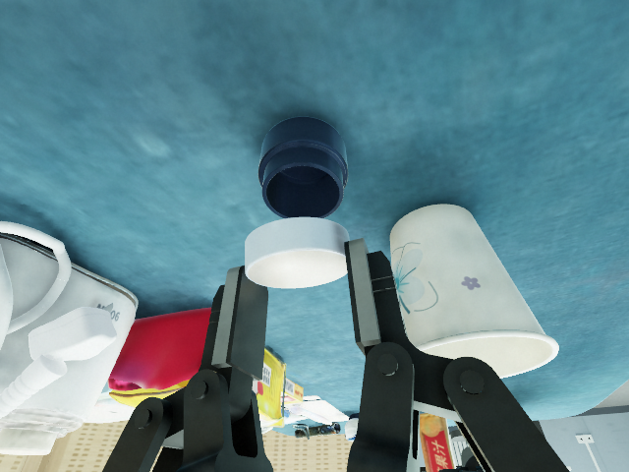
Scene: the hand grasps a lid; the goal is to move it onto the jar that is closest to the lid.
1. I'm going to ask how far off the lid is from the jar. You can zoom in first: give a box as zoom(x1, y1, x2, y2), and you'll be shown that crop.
zoom(180, 120, 400, 340)
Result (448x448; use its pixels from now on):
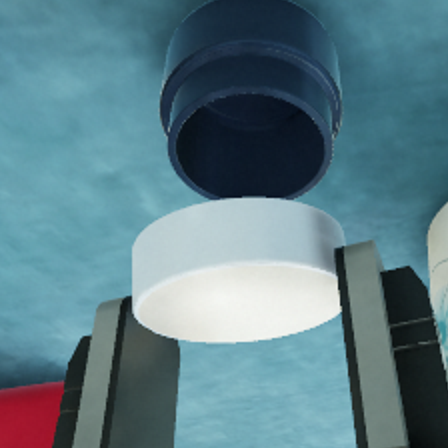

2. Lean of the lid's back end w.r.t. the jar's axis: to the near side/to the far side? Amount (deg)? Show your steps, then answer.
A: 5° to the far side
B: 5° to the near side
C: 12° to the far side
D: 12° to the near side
Leading end at (239, 249)
10 mm back along its center line: (243, 298)
If it were straight, that would be at (238, 293)
The difference has a component of 6.5 px to the far side
At about 3.07 px/mm, that's 6.5 / 3.07 = 2.1 mm
Its back end leans asin(2.1 / 10) = 12° that way, so its leading end points to the near side
Answer: C

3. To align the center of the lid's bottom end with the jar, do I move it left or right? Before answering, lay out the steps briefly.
Leading end at (239, 249), jar at (250, 153)
Gap along the axis ≈ 26.6 mm
Pushed straight on, it lands at (242, 153)
Its miss has a component of 8.0 px left
Scale that way ≈ 4.62 px/mm
Offset = 8.0 / 4.62 = 1.7 mm
Answer: right

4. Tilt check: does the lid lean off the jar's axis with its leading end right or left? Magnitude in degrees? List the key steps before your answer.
Leading end at (239, 249)
10 mm back along its center line: (243, 298)
If it were straight, that would be at (238, 293)
The difference has a component of 5.5 px right
At about 5.48 px/mm, that's 5.5 / 5.48 = 1.0 mm
Its back end leans asin(1.0 / 10) = 6° that way, so its leading end points left
Answer: 6° left

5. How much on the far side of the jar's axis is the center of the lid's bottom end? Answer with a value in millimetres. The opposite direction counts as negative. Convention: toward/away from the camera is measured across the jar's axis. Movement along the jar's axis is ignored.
0.0

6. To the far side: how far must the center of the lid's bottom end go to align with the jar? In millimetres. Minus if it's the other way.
0.0

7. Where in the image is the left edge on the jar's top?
(166, 150)

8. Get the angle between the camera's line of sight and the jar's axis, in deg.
44

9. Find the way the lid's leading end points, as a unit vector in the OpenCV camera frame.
[-0.10, -0.89, 0.44]
